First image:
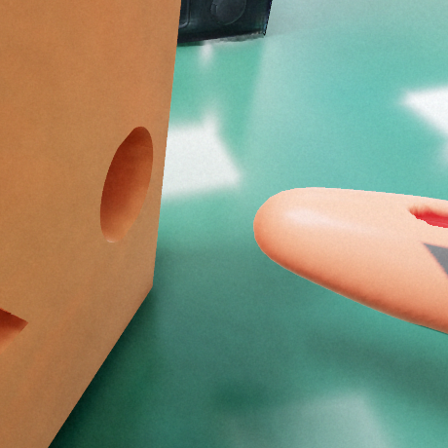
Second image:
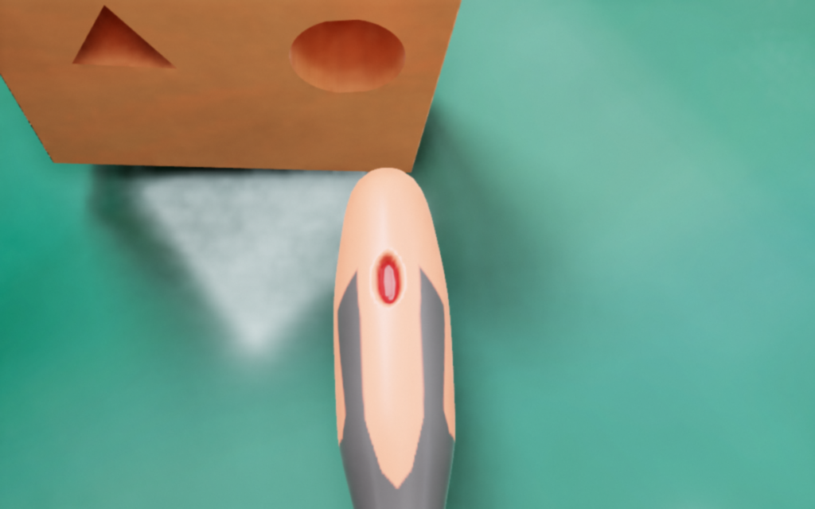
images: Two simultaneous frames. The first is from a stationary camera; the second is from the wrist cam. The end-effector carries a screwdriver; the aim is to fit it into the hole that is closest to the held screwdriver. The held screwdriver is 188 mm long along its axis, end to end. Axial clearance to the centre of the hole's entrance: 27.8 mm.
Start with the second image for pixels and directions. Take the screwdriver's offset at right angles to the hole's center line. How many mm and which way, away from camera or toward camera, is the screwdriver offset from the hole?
5.5 mm away from the camera.
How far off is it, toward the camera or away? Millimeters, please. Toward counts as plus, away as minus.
-5.5 mm
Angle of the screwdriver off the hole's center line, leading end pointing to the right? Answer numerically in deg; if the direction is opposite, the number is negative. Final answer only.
0
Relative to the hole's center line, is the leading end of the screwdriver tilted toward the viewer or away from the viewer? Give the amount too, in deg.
0°
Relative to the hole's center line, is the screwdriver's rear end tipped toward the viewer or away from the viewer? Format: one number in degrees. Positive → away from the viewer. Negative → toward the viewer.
0
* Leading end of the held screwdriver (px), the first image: (255, 217)
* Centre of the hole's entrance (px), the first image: (128, 186)
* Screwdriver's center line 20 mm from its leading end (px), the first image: (354, 243)
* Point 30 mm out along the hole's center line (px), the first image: (261, 222)
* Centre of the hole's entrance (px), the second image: (347, 58)
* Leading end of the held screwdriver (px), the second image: (385, 172)
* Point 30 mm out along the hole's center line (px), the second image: (350, 169)
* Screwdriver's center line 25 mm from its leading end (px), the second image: (390, 273)
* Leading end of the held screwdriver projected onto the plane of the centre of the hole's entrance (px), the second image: (381, 72)
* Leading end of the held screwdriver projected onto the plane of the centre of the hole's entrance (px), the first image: (143, 187)
